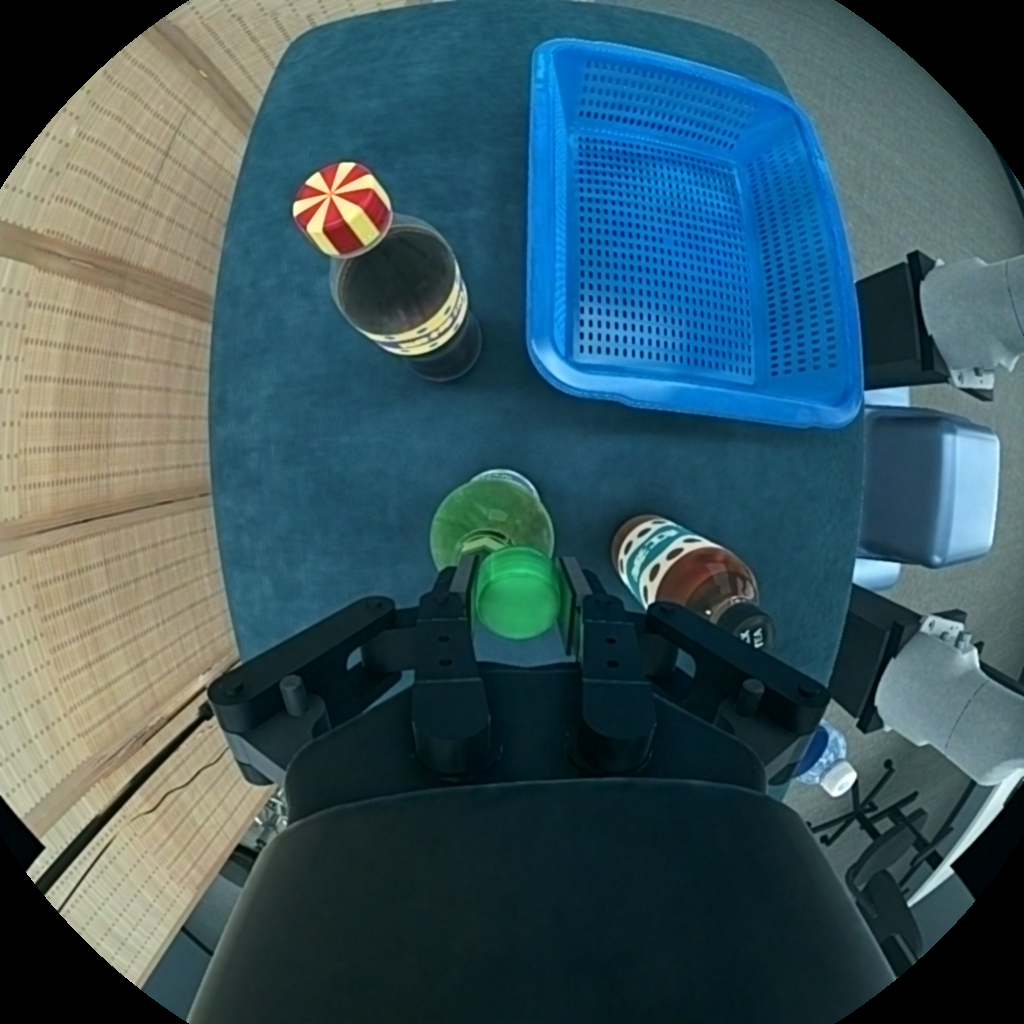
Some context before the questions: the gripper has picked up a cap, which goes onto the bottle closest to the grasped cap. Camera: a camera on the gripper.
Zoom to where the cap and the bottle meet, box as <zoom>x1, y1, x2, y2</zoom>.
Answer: <zoom>410, 480, 610, 680</zoom>
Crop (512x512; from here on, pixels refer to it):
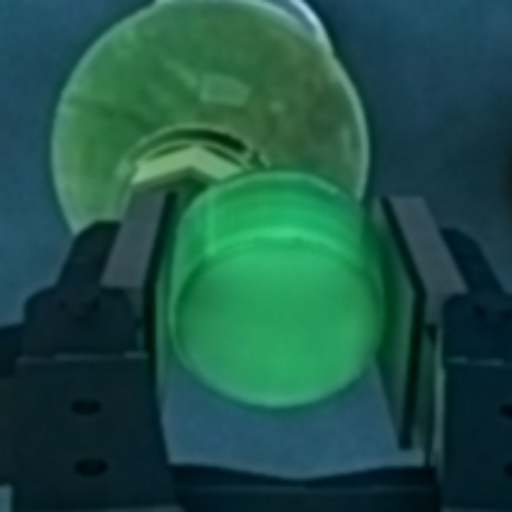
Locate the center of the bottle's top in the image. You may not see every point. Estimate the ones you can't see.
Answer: (185, 245)
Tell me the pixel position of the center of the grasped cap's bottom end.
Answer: (276, 256)
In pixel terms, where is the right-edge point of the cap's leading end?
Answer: (377, 266)
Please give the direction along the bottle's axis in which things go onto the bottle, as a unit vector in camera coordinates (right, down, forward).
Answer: [0.01, -0.15, 0.99]
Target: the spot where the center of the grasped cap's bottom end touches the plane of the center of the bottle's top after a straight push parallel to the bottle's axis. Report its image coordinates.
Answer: (276, 246)
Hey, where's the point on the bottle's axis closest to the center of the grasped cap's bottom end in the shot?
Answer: (182, 255)
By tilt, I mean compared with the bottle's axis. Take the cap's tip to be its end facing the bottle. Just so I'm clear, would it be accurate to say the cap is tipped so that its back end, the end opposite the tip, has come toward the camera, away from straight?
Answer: No
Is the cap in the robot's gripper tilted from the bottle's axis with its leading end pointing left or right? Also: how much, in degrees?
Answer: 2 degrees left
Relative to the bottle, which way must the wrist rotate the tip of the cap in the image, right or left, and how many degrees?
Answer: Right, 2 degrees
